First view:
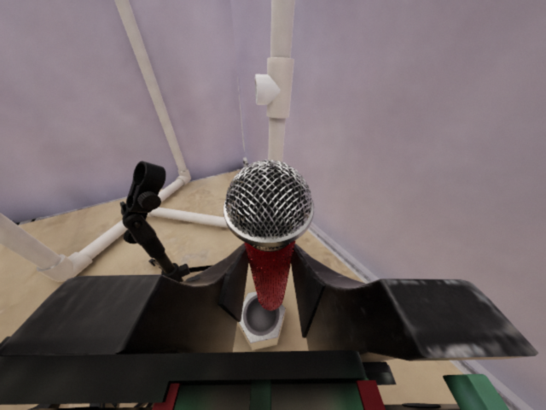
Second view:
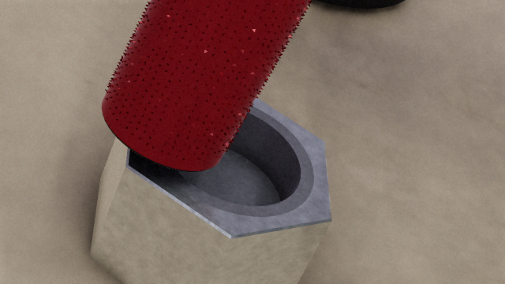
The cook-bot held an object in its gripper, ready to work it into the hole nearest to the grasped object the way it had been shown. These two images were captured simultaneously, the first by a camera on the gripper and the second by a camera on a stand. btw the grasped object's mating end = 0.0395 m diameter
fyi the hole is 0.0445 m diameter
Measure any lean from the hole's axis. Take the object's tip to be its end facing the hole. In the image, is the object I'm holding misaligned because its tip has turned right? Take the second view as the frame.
No
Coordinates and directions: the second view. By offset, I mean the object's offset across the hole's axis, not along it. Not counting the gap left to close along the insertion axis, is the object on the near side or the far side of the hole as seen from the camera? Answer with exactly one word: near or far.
near
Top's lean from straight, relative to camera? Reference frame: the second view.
8° away from the camera.
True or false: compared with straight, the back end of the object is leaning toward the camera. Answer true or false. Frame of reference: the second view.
false
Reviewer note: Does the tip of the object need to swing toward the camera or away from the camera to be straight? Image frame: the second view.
The tip needs to swing 8° away from the camera.
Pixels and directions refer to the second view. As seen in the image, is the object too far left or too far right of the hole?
Too far left
